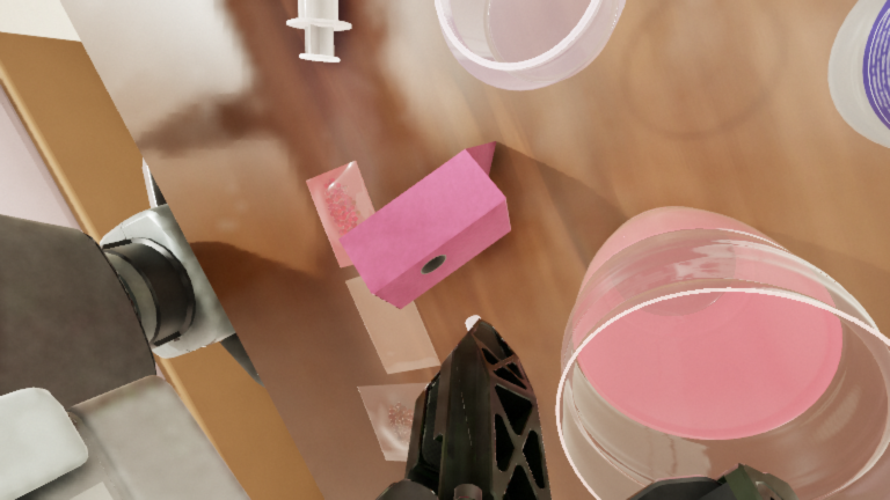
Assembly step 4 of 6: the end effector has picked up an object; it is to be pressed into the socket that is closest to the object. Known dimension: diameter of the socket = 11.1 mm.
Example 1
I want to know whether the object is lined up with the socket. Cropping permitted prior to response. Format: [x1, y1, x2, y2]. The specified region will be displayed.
[380, 220, 500, 340]
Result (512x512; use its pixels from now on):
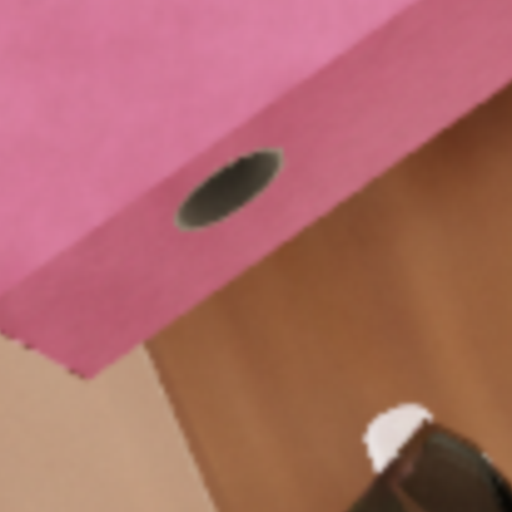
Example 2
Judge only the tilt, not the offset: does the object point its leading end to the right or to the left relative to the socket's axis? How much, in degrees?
9° right
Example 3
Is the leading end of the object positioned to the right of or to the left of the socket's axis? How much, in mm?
0.1 mm right
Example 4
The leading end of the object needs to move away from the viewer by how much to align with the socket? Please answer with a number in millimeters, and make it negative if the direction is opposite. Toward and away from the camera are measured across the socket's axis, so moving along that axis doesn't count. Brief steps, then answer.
Leading end at [394, 422], socket at [229, 190]
Gap along the axis ≈ 25.1 mm
Pushed straight in, it lands at [241, 204]
Its miss has a component of 18.4 px away from the viewer
Scale that way ≈ 3.71 px/mm
Offset = 18.4 / 3.71 = 5.0 mm
So: -5.0
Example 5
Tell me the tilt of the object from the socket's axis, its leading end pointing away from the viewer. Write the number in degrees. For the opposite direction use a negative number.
+13
